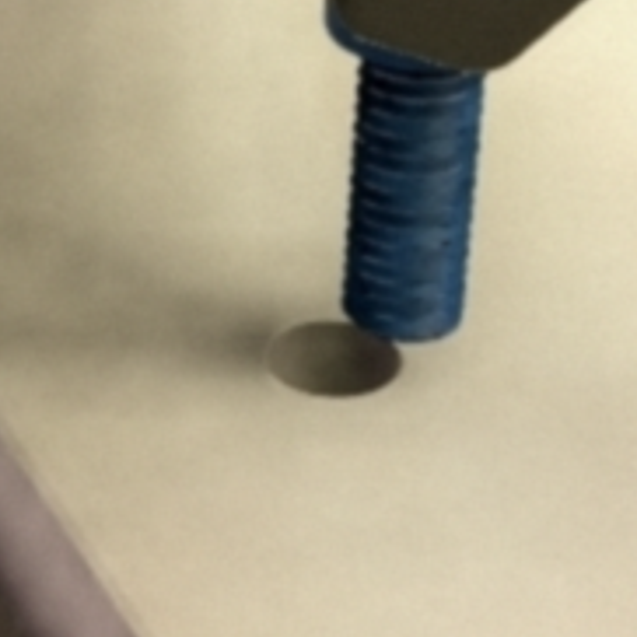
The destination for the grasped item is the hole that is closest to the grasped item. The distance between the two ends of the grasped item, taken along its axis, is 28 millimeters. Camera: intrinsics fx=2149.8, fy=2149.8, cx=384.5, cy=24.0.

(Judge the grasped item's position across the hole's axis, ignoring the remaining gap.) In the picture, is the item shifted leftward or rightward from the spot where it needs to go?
It's shifted rightward.
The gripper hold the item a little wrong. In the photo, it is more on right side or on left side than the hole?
Right side
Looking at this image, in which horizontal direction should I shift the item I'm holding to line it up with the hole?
To the left.
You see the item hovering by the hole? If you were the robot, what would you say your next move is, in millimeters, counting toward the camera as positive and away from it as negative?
-1 mm
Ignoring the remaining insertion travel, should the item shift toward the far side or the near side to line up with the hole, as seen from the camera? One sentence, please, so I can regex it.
It should shift toward the far side.
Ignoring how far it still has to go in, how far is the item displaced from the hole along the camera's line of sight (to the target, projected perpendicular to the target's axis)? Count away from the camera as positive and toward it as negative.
-1 mm
